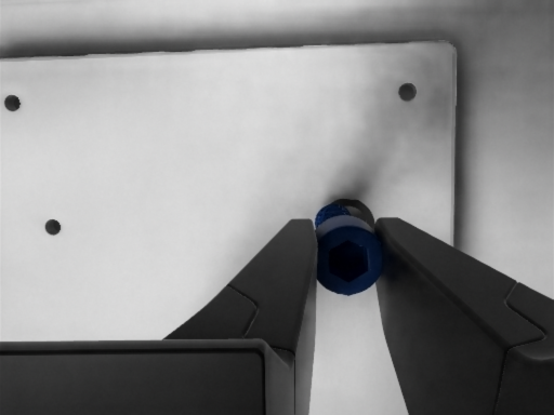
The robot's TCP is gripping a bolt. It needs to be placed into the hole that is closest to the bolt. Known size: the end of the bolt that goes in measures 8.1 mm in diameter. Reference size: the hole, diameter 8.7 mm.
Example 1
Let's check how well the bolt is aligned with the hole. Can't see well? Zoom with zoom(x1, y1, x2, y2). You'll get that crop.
zoom(300, 150, 410, 260)
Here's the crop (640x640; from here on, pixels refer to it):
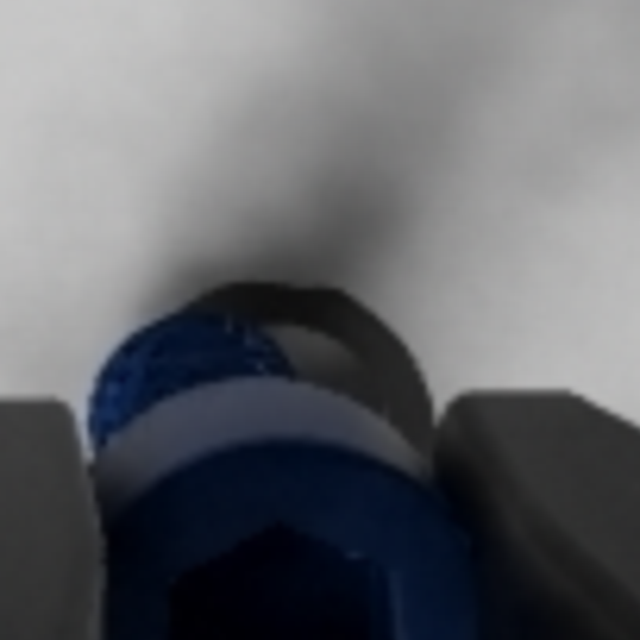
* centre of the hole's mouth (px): [275, 437]
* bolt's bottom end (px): [195, 413]
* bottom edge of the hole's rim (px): [273, 549]
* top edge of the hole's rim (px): [277, 323]
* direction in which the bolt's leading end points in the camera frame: [0.00, -0.22, 0.97]

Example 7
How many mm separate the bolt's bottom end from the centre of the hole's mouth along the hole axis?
Unclear when looking along the axis: probably 0 to 13 mm. A look from the side would help.
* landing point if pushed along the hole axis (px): [196, 400]
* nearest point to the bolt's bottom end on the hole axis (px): [276, 451]

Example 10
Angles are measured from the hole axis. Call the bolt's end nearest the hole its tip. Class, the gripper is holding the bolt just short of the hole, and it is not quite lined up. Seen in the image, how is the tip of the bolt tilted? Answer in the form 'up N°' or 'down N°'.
up 5°

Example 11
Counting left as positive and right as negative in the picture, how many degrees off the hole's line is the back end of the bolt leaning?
-6°

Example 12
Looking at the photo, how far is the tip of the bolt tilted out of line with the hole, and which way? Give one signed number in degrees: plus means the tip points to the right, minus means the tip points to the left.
-6°

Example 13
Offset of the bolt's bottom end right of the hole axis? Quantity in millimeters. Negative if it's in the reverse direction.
-3.1

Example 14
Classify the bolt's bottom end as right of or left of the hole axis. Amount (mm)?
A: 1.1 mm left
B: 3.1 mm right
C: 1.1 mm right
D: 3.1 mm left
D

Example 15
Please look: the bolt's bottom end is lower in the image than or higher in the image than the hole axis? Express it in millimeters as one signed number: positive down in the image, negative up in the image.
-1.4
